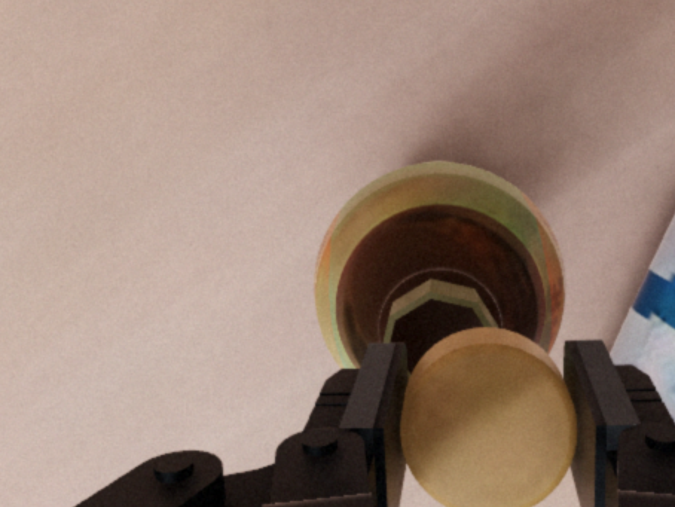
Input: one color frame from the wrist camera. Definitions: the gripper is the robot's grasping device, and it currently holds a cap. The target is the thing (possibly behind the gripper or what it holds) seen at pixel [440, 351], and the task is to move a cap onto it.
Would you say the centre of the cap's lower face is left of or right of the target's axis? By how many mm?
right, 8.3 mm
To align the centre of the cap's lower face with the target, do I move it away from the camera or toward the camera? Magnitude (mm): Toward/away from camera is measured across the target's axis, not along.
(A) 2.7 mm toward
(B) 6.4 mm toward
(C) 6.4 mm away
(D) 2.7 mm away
B
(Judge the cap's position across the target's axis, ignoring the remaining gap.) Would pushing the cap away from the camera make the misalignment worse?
Yes
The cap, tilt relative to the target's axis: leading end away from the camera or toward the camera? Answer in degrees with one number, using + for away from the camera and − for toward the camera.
+5
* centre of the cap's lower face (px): (485, 406)
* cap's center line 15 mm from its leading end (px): (487, 432)
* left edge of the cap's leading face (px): (404, 411)
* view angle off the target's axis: 17°
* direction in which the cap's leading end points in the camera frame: [0.02, -0.06, 1.00]
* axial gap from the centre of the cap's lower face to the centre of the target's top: 15.9 mm
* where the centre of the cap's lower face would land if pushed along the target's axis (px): (482, 379)
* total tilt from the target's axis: 5°
